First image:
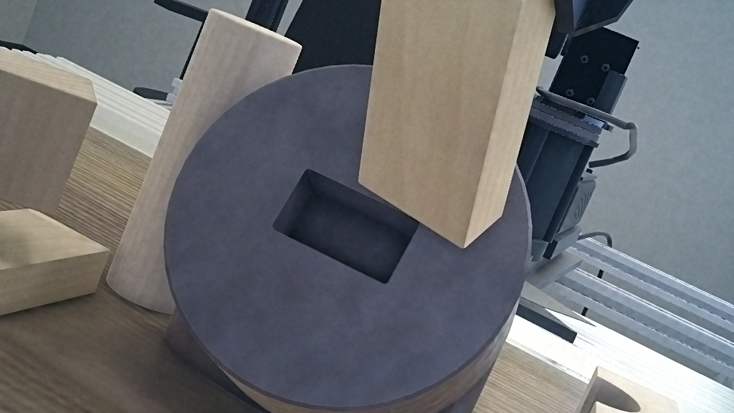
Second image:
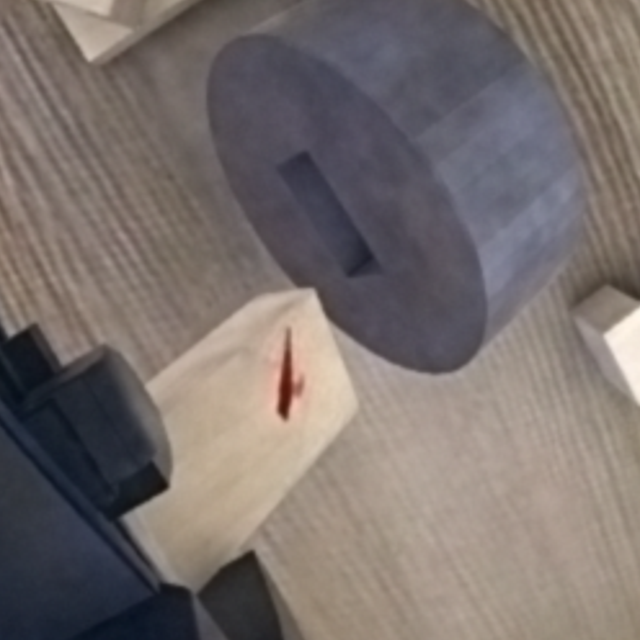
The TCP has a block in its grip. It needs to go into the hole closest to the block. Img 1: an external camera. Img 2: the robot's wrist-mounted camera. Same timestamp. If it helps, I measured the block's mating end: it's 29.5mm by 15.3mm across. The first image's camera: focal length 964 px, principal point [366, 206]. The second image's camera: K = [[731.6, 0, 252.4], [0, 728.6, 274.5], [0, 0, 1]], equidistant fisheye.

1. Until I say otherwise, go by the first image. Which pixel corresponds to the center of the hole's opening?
[345, 224]

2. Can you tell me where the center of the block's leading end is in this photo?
[429, 200]

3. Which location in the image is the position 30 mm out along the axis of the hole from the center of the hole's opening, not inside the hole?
[333, 175]

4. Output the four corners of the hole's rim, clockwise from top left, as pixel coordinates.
[306, 167], [421, 221], [386, 285], [270, 227]

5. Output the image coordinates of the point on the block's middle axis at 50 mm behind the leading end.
[469, 2]

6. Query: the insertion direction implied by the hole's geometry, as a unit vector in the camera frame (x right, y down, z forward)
[0.07, 0.37, 0.93]

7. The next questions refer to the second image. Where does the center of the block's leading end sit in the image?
[310, 350]

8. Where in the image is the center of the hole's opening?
[328, 217]

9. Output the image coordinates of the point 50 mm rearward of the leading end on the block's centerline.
[161, 495]

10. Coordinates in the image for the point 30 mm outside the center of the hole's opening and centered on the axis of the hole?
[225, 292]

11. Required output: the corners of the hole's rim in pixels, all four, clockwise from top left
[274, 166], [305, 149], [385, 273], [347, 278]

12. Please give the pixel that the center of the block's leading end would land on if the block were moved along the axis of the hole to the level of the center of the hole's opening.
[387, 287]

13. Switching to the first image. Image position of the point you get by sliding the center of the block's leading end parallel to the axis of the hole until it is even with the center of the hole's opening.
[429, 236]

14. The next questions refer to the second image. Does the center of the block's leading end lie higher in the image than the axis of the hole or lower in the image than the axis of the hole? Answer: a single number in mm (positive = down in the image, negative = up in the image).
20.8

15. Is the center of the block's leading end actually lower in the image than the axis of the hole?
Yes

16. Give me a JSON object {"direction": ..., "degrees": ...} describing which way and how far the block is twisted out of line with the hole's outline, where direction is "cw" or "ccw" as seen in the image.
{"direction": "cw", "degrees": 12}

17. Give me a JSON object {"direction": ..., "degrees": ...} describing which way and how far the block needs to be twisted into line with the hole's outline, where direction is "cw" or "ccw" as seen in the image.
{"direction": "ccw", "degrees": 12}

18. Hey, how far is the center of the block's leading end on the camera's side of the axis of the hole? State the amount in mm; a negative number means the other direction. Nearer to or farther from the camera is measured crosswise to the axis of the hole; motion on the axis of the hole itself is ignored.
2.1

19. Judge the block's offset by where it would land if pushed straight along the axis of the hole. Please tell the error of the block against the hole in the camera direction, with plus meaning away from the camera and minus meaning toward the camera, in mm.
-2.1 mm

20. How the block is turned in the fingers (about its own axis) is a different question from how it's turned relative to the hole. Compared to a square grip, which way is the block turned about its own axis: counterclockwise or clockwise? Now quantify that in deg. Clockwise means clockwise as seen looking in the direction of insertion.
Clockwise, 11 degrees

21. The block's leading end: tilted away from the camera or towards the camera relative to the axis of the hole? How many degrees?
Away, 27 degrees
